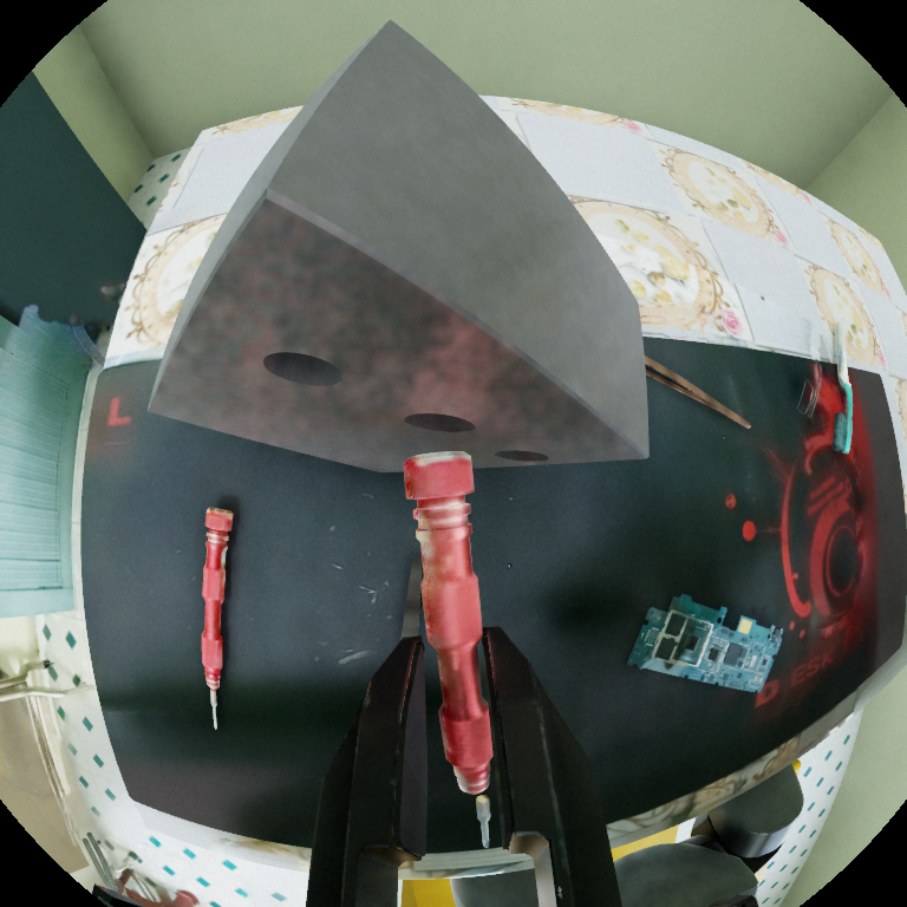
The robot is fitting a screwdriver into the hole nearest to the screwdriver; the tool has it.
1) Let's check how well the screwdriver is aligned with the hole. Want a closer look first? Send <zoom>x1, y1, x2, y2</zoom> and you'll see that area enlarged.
<zoom>200, 290, 570, 660</zoom>
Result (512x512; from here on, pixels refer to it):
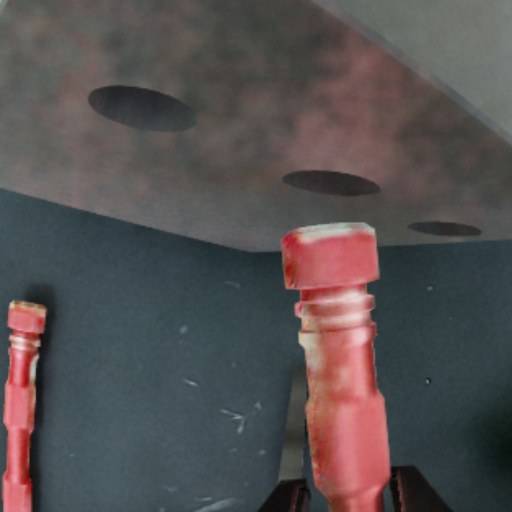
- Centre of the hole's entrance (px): (331, 184)
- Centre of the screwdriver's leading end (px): (327, 227)
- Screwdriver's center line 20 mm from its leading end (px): (339, 347)
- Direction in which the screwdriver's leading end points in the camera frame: [-0.10, -0.99, 0.09]
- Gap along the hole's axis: 8 mm
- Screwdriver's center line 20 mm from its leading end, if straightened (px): (314, 347)
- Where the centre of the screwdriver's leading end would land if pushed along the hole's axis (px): (332, 183)
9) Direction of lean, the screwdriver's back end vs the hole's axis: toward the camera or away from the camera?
Away
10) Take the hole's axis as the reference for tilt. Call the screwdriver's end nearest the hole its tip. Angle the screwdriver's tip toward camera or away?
away
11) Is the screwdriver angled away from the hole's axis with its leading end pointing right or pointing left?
Left
